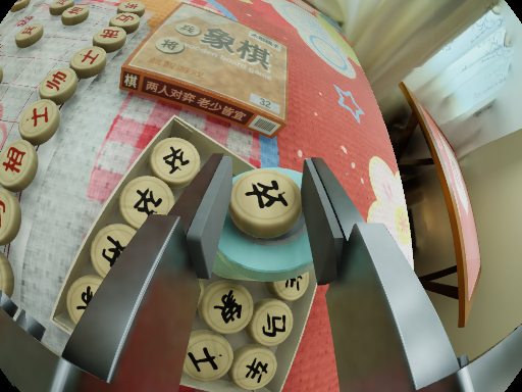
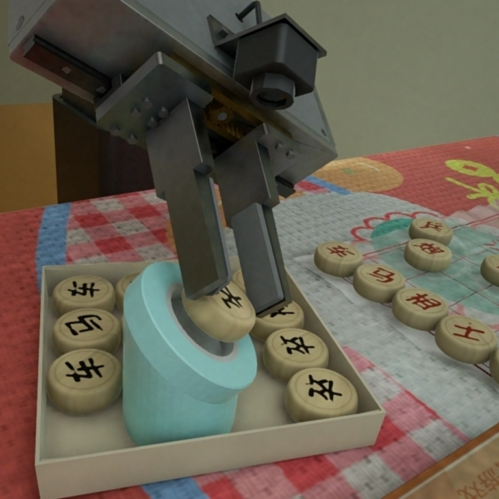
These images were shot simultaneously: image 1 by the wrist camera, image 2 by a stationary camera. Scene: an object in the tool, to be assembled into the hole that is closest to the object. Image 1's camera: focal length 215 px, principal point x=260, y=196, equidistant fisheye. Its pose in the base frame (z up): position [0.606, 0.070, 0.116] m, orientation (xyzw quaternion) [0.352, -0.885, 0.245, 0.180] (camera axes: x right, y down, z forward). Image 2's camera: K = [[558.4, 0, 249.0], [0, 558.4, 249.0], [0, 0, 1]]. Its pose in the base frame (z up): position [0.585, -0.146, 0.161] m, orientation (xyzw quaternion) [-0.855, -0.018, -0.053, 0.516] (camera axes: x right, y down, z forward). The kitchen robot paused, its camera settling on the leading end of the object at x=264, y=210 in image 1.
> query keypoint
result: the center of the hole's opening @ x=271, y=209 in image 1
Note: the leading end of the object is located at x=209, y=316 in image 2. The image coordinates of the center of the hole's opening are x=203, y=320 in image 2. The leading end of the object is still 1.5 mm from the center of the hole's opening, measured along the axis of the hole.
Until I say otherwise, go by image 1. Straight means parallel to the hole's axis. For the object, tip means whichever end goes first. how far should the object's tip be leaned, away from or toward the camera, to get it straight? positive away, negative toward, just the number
-4°
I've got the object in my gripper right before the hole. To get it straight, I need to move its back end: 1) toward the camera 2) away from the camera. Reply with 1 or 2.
2
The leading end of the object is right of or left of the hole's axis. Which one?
Left
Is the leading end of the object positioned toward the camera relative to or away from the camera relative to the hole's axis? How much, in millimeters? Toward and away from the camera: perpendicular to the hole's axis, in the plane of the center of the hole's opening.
2 mm toward
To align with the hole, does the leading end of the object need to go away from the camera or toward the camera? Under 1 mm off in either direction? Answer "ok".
Away
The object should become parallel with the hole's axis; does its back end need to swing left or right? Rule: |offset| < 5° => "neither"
neither
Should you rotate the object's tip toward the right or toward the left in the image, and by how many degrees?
Toward the right, 4°
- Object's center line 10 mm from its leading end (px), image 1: x=265, y=194
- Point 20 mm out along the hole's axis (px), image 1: x=271, y=172
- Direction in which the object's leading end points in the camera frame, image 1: [-0.02, 0.63, 0.78]
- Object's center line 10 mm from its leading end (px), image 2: x=226, y=297
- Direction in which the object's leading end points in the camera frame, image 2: [-0.63, 0.70, 0.32]
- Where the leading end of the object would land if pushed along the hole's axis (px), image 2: x=206, y=318
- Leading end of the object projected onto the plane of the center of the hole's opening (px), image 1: x=264, y=212
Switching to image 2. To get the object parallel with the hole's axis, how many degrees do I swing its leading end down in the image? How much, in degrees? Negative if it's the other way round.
-6
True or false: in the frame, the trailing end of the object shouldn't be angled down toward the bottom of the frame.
False
